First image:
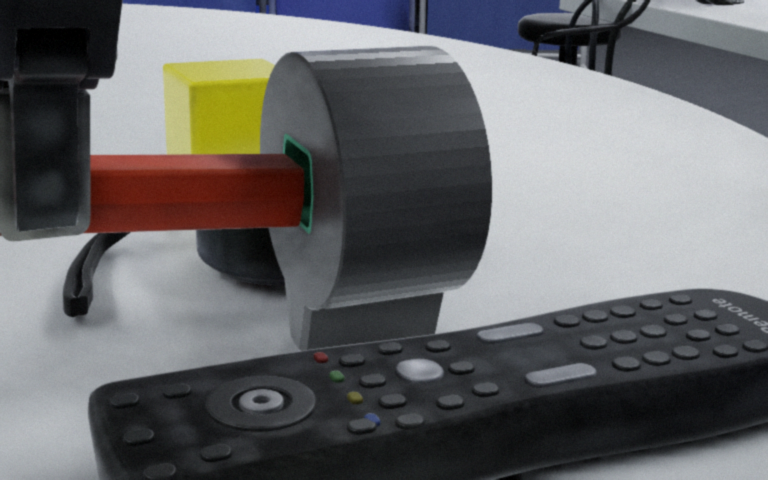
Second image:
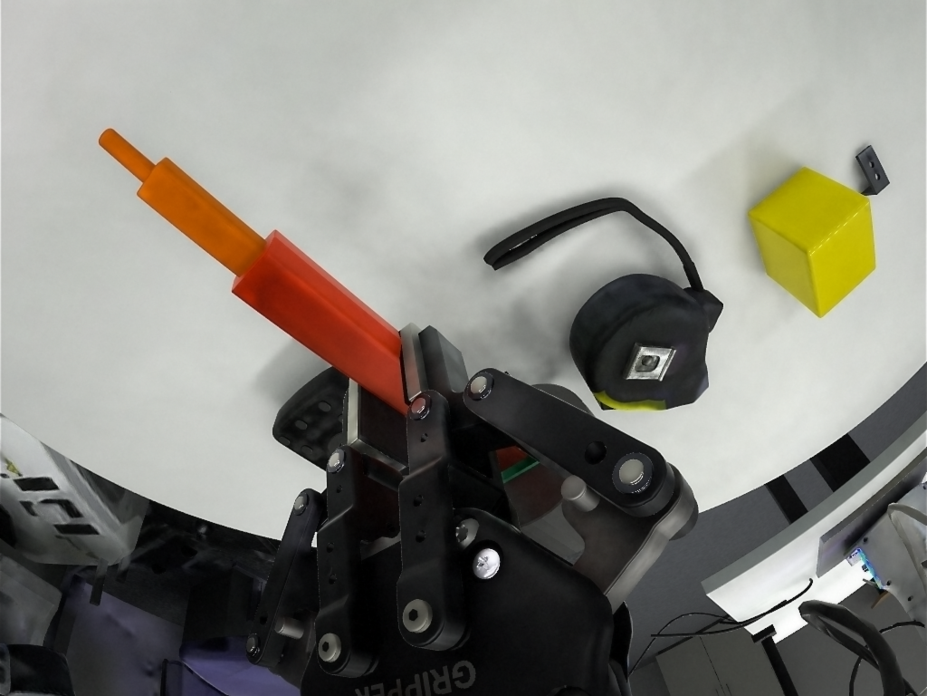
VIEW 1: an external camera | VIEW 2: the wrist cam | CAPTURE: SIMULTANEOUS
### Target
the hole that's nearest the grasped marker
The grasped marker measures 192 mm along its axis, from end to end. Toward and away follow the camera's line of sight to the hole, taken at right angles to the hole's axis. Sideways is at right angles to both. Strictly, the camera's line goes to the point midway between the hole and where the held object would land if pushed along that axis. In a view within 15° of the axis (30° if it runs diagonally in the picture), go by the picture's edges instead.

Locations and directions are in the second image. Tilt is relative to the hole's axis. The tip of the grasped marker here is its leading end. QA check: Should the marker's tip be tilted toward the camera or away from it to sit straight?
The tip should be tilted 4° toward the camera.
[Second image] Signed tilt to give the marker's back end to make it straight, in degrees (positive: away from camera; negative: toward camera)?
+4°
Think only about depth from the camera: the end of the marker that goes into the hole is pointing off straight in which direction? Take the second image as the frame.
Away from the camera
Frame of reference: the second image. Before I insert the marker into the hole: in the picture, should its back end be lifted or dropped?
Lifted
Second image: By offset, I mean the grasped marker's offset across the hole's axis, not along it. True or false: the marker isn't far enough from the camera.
False
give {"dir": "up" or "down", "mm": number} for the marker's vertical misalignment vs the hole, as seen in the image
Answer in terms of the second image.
{"dir": "down", "mm": 2.2}
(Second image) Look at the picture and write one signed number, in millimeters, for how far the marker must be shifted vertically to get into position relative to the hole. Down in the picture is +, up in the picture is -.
-2.2 mm
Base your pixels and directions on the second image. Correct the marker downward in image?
No
